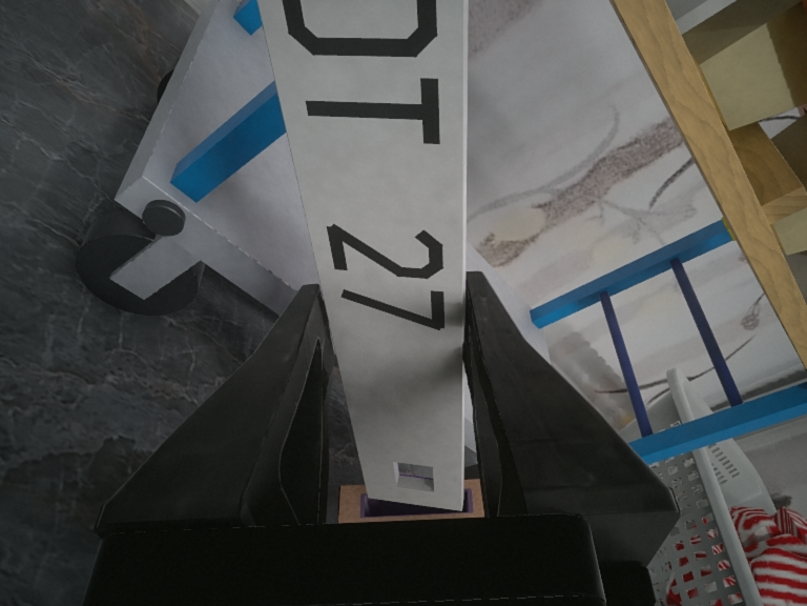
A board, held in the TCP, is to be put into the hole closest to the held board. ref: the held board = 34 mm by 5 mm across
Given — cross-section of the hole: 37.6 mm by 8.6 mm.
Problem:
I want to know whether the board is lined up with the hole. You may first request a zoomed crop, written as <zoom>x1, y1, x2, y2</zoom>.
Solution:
<zoom>270, 296, 580, 606</zoom>
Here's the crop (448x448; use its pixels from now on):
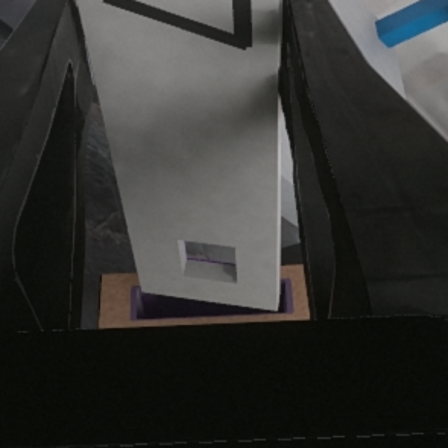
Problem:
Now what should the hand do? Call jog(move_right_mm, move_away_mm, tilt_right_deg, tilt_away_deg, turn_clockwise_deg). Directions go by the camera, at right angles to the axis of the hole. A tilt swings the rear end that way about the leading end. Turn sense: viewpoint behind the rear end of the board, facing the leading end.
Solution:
jog(0.0, 0.2, -1, -1, -11)
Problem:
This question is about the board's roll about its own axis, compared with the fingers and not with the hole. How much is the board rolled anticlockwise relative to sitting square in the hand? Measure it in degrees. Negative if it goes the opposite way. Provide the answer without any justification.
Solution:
-11
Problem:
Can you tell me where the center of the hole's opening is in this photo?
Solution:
[211, 299]
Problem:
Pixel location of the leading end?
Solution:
[210, 292]
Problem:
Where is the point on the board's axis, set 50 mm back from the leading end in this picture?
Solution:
[197, 179]
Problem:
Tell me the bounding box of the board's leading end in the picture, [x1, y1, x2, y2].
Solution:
[141, 274, 279, 311]
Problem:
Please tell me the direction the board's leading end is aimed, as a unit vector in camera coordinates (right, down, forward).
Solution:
[0.06, 0.69, 0.72]
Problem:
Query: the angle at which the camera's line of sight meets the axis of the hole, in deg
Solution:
25 degrees
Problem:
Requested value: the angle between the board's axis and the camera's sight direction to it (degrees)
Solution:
27 degrees
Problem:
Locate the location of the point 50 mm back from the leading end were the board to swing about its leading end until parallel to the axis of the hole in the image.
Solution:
[194, 184]
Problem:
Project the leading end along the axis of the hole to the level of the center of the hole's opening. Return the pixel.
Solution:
[211, 300]
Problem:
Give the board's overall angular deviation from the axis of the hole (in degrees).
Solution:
1 degree
